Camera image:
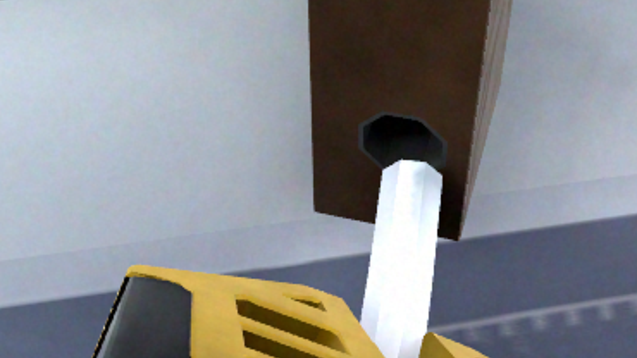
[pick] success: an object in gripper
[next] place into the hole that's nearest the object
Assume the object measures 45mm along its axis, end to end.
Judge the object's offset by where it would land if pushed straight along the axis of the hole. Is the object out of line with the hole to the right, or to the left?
right
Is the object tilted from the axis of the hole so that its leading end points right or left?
left
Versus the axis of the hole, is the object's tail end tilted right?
yes
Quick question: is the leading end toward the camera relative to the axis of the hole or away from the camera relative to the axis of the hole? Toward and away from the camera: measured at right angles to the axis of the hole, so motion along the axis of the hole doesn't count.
away
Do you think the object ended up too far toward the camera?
No
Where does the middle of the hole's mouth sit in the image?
[402, 145]
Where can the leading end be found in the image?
[412, 180]
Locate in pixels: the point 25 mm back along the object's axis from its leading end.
[385, 338]
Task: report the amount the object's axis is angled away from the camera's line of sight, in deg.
50°
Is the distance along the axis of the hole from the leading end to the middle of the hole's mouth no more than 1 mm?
no
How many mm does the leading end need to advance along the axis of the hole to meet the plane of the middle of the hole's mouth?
4.1 mm
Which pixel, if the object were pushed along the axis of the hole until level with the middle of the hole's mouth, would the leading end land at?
[419, 158]
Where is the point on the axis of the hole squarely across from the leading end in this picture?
[395, 167]
